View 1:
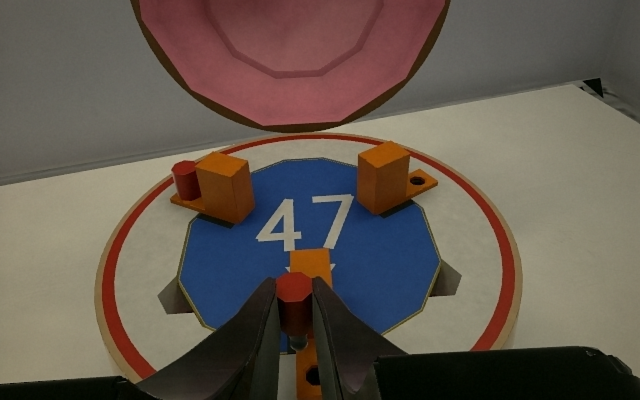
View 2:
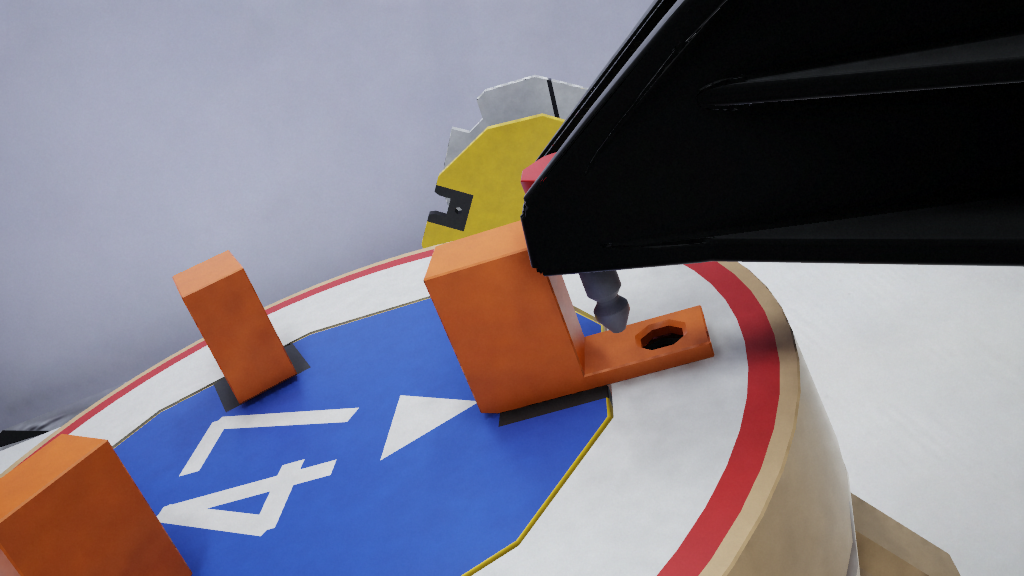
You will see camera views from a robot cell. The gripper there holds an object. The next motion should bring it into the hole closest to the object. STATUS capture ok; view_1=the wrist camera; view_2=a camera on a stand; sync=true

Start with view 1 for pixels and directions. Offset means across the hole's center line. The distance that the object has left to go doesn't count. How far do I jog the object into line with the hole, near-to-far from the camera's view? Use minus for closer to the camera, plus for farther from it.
-6.2 mm
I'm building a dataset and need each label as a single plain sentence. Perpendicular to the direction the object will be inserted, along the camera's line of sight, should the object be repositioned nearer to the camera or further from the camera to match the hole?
It should be repositioned nearer to the camera.
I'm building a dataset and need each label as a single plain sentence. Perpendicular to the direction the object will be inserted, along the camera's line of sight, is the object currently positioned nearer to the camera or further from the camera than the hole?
It is positioned further from the camera.
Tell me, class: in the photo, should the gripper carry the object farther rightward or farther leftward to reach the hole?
It should carry it farther rightward.
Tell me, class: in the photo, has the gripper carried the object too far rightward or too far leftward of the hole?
It has carried it too far leftward.
